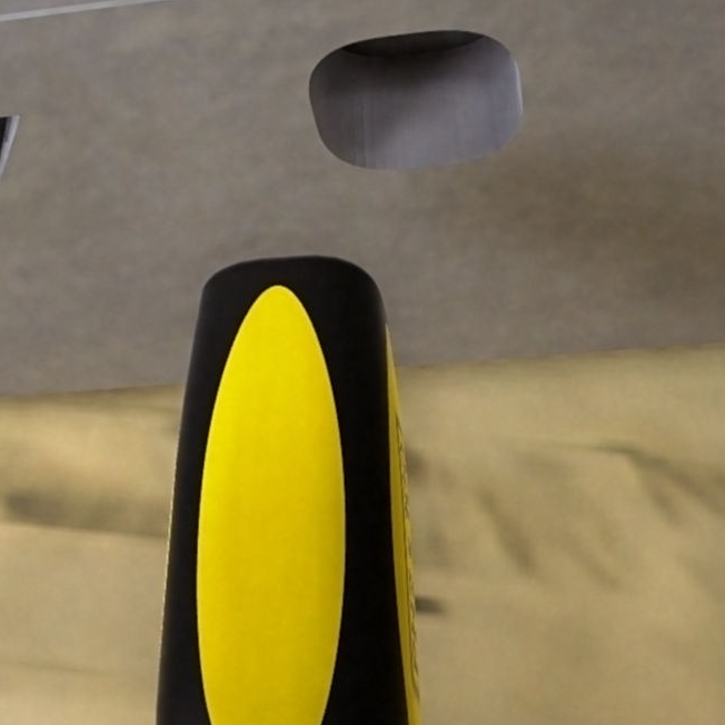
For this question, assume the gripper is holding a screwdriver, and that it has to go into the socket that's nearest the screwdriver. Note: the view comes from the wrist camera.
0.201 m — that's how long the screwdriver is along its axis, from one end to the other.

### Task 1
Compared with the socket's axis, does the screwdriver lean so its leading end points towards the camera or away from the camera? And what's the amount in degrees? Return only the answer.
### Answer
4° towards
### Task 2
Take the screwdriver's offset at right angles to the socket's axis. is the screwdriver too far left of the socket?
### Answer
yes
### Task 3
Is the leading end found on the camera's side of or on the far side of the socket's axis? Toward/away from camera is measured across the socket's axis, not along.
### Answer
far side
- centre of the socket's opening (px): [416, 104]
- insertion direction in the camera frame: [0.03, -0.75, 0.66]
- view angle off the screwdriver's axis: 61°
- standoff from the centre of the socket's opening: 26 mm
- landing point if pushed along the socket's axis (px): [295, 129]
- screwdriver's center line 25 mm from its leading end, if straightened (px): [294, 471]
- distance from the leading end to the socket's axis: 17 mm
